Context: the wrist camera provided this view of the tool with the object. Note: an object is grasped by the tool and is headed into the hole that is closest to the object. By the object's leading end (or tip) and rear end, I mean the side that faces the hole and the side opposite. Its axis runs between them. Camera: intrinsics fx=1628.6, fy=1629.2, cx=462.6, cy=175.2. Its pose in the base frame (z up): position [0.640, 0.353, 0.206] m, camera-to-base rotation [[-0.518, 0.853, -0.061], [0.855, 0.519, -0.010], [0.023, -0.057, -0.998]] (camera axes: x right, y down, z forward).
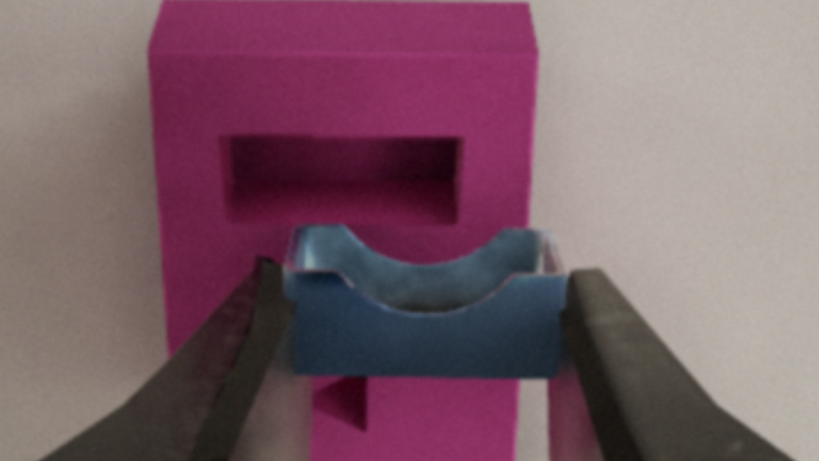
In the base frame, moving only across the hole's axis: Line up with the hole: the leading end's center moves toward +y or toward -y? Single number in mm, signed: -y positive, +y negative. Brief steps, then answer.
Move to the right ≈ -7.7 mm, along [-0.52, 0.86, -0.03]
Move away from the viewer ≈ 0.3 mm, along [0.73, 0.43, -0.53]
y: -7.7 × 0.86 + 0.3 × 0.43 = -6.5 mm
Answer: 6.5

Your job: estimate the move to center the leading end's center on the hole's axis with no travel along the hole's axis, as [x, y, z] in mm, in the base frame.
[4.2, -6.5, 0.1]

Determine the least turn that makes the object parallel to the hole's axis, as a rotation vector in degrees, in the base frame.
[-9, 13, 0]

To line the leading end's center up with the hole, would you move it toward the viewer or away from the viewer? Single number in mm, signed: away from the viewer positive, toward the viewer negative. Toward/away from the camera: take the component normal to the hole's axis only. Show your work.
Leading end at (422, 274), hole at (342, 181)
Gap along the axis ≈ 18.1 mm
Pushed straight in, it lands at (418, 178)
Its miss has a component of 2.6 px toward the viewer
Scale that way ≈ 8.65 px/mm
Offset = 2.6 / 8.65 = 0.3 mm
Answer: 0.3

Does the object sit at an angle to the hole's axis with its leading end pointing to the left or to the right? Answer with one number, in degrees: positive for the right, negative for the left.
1

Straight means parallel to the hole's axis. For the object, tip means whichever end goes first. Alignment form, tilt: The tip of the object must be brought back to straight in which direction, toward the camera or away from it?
The tip must be brought back 16° toward the camera.

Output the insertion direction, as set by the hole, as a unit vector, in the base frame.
[-0.44, -0.29, -0.85]

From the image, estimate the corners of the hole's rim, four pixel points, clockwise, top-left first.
(218, 134), (464, 137), (461, 225), (222, 224)

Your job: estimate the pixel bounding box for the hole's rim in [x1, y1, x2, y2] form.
[218, 134, 464, 225]

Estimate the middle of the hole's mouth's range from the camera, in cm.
16.5 cm

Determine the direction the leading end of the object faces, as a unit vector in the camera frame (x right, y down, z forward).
[-0.04, -0.22, 0.97]

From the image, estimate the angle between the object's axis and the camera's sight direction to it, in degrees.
16°
